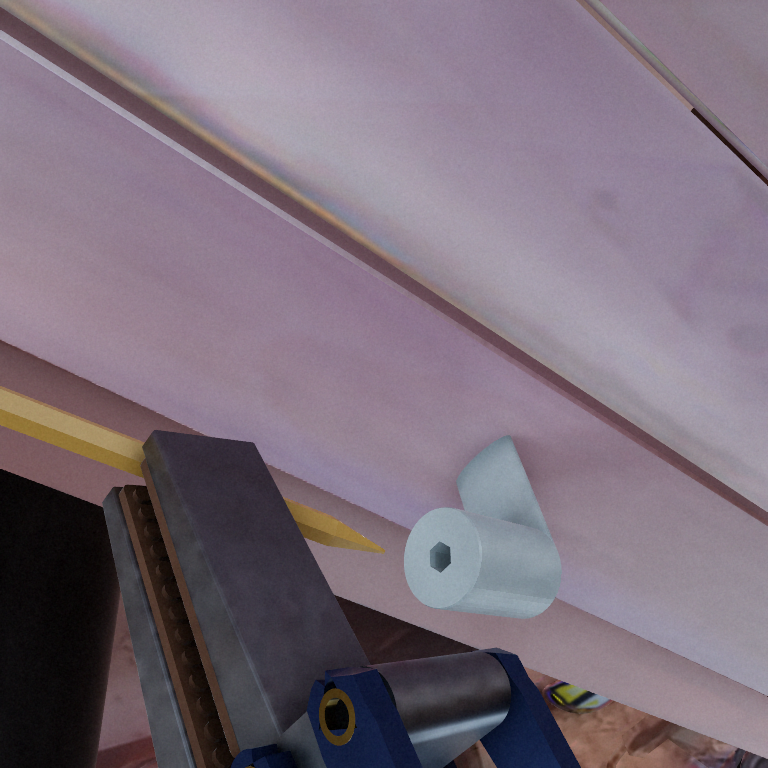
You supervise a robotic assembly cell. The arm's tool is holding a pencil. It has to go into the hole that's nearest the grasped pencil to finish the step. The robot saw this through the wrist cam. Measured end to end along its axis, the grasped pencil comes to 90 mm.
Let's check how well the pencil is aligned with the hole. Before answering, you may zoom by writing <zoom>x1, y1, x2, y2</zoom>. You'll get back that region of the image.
<zoom>230, 430, 490, 690</zoom>
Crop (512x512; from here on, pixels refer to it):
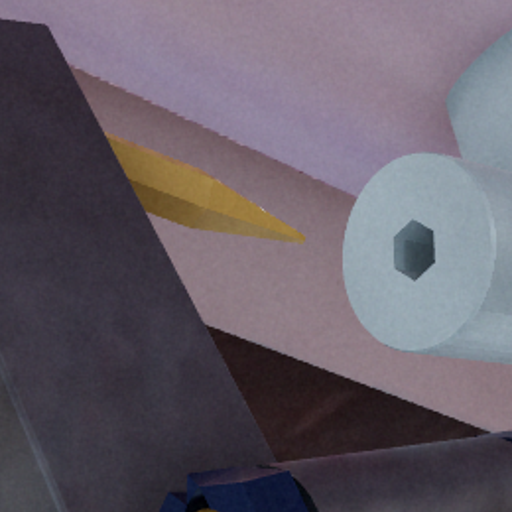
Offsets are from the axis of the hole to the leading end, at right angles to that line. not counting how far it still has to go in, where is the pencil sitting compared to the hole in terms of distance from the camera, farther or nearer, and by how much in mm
nearer, 4 mm
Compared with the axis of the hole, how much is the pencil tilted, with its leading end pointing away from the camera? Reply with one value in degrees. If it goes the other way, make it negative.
-13
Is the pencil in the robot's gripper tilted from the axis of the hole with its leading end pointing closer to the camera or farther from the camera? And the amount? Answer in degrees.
13 deg closer
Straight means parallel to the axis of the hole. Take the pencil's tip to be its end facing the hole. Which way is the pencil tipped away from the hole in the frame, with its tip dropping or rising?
dropping
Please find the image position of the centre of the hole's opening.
(413, 249)
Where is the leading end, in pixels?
(302, 239)
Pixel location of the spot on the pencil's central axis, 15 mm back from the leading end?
(187, 195)
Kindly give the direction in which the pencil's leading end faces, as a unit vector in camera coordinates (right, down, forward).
[0.79, 0.40, 0.46]
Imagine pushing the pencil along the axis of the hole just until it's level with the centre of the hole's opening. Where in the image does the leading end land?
(437, 263)
